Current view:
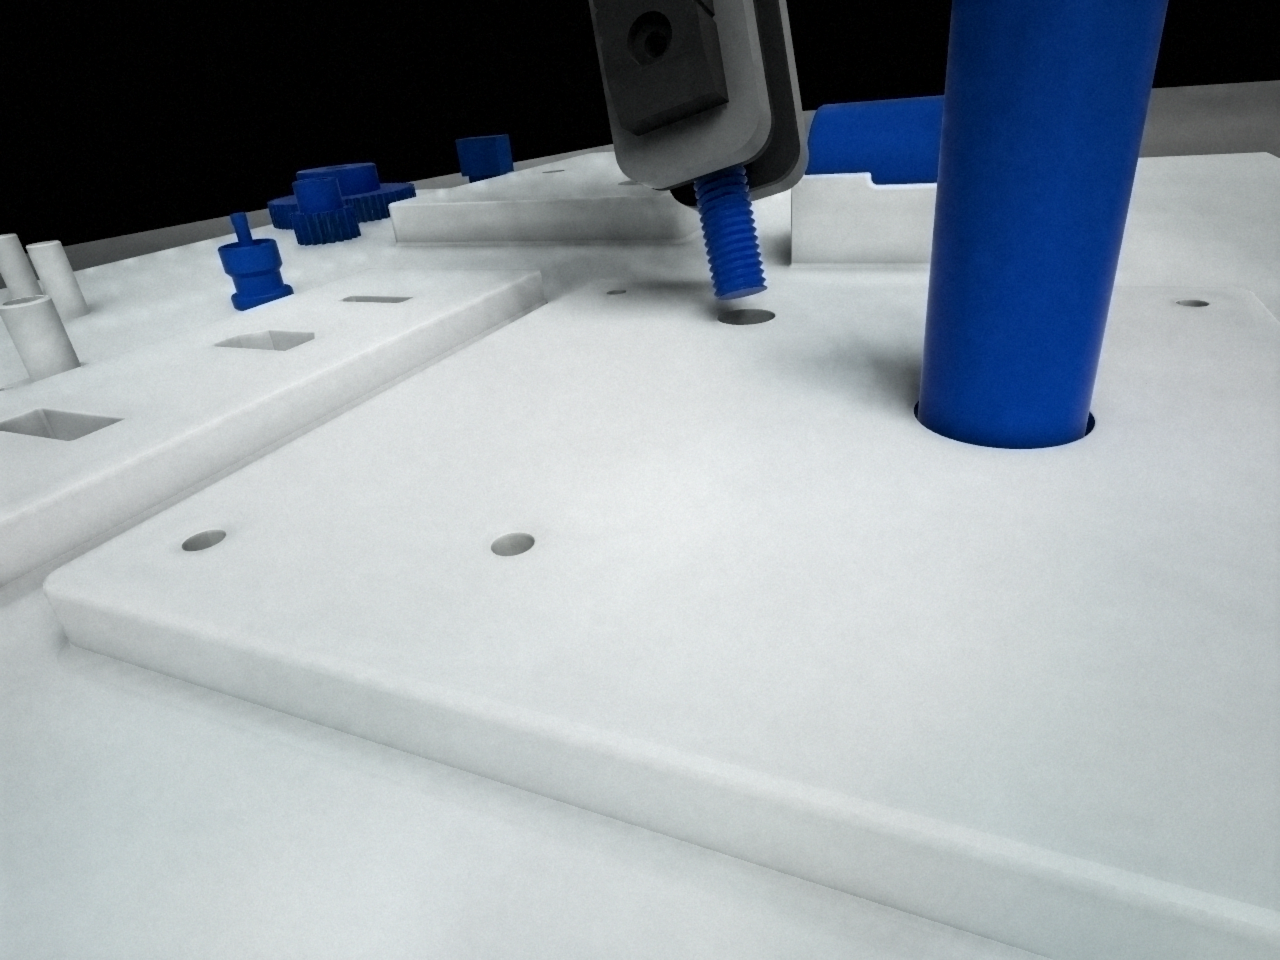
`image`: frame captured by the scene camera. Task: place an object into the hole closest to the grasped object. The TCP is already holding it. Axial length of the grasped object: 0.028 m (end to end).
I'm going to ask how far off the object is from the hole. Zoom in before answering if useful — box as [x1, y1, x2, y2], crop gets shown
[610, 160, 840, 390]
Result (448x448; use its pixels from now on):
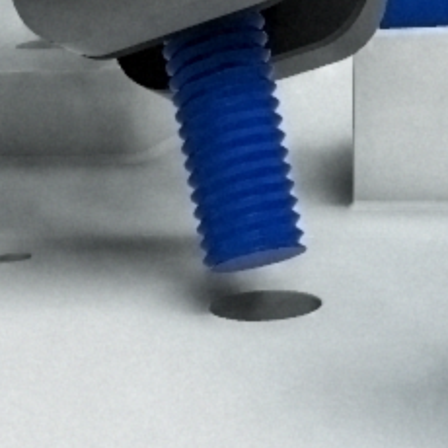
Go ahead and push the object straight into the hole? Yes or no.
No. Swing the object's top 9° right and 23° to the near side, pivoting on its lower end. Shift the object 0.7 mm right and 2.2 mm to the far side. Then push it straight in.
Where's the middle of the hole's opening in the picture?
(265, 304)
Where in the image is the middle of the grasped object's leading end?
(255, 260)
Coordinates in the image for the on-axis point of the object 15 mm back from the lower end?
(220, 71)
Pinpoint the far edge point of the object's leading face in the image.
(258, 268)
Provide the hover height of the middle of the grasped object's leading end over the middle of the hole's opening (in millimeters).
4.1 mm
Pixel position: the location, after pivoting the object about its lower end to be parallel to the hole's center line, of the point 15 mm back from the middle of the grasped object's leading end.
(249, 60)
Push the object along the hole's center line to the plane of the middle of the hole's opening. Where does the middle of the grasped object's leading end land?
(256, 312)
